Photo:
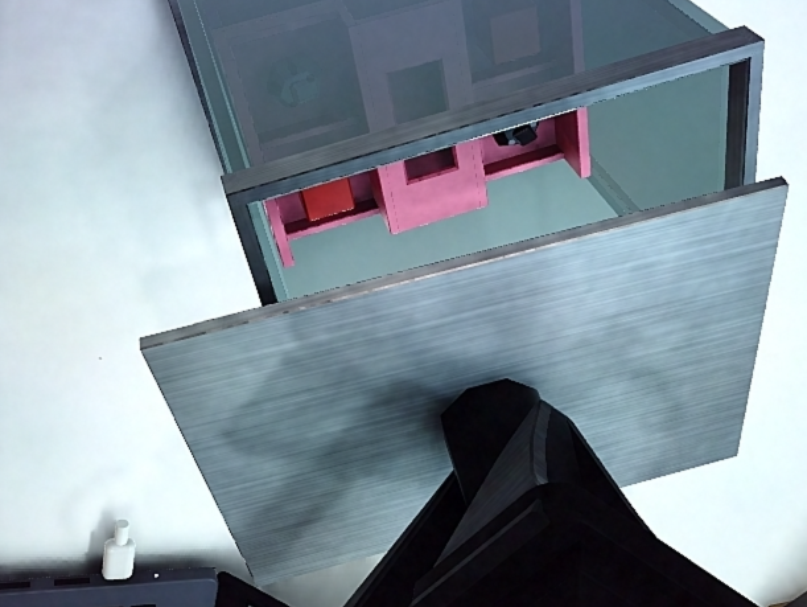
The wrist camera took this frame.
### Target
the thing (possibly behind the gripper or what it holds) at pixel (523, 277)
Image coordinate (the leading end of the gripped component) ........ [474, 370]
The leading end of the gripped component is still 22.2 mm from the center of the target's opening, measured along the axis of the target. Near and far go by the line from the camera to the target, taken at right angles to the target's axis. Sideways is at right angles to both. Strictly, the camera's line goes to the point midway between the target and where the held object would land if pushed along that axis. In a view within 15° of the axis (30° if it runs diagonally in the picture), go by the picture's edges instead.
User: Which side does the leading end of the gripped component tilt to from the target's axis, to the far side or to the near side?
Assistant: near side
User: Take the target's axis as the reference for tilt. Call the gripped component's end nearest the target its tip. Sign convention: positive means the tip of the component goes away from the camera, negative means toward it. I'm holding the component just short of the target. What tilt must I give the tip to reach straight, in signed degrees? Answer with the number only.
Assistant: 6
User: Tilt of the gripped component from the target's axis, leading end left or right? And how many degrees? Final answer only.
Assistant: 7° right
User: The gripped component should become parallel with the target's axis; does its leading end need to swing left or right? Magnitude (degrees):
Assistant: 7° left
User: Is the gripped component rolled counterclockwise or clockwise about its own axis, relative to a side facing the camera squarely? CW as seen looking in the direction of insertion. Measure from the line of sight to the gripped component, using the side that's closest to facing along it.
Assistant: clockwise
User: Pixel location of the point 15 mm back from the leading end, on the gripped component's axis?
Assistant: [494, 426]
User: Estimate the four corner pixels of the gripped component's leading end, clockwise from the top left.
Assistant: [190, 320], [719, 187], [691, 409], [275, 520]
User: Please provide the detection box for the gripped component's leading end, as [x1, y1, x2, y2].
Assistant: [190, 187, 719, 520]
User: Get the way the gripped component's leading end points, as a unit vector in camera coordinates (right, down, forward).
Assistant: [-0.23, -0.70, 0.68]
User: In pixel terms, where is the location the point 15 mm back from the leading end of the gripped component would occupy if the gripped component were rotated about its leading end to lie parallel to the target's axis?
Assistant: [499, 418]
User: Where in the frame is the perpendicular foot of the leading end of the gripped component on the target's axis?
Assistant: [561, 335]
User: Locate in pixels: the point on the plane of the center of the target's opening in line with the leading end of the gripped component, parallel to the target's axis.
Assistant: [442, 309]
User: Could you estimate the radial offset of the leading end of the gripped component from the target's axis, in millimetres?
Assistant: 19.9
